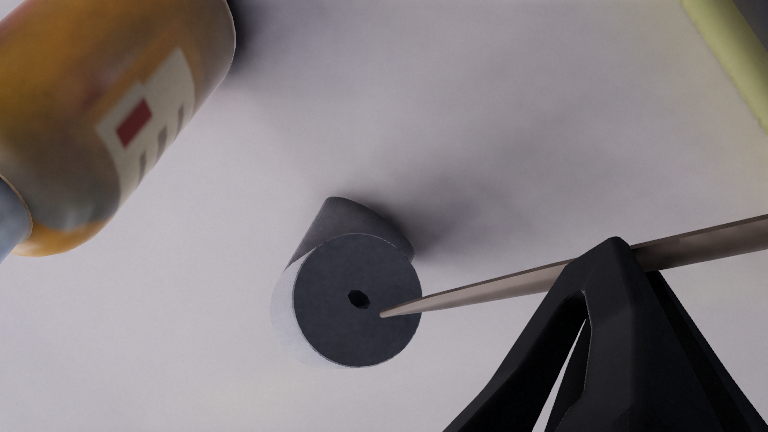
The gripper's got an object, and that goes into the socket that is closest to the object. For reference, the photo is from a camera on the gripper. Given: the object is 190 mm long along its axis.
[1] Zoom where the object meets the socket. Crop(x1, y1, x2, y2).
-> crop(300, 260, 400, 360)
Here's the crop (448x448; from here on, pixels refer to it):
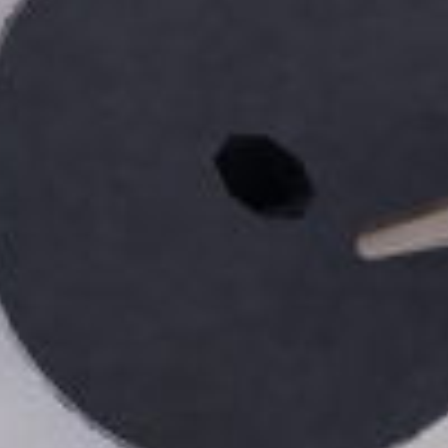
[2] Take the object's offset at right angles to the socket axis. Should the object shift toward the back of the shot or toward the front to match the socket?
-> Toward the front
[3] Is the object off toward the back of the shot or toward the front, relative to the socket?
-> Toward the back
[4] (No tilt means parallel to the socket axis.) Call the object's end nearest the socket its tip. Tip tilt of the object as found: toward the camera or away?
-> As found, the tip is tilted 8.9° toward the camera.
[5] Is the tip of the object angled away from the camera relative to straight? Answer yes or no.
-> no
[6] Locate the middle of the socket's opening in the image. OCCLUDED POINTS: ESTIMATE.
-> (264, 177)
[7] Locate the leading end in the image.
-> (372, 239)
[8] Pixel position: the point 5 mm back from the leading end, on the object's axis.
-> (402, 232)
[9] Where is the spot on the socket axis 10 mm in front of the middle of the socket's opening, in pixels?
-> (299, 165)
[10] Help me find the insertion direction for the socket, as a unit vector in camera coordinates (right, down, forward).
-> [-0.27, 0.17, 0.95]
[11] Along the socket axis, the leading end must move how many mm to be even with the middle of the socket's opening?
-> Can't tell exactly from nearly end-on: about 3 to 34 mm. A look from the side would help.
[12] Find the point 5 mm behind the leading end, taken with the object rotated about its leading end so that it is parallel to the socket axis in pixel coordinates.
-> (392, 234)
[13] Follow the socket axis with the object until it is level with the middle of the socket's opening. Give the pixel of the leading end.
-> (319, 252)
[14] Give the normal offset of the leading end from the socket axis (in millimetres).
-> 6.8
